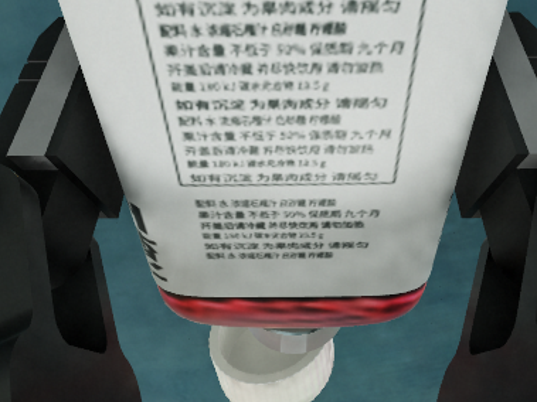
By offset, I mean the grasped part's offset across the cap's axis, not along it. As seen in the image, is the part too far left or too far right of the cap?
Too far right
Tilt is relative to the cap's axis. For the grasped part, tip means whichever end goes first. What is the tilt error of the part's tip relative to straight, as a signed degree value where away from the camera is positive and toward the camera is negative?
+14°
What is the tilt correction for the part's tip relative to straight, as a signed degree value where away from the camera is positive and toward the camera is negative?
-14°
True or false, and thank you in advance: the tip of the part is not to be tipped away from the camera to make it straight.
True
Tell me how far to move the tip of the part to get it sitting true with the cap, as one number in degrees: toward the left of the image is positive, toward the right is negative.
-5°
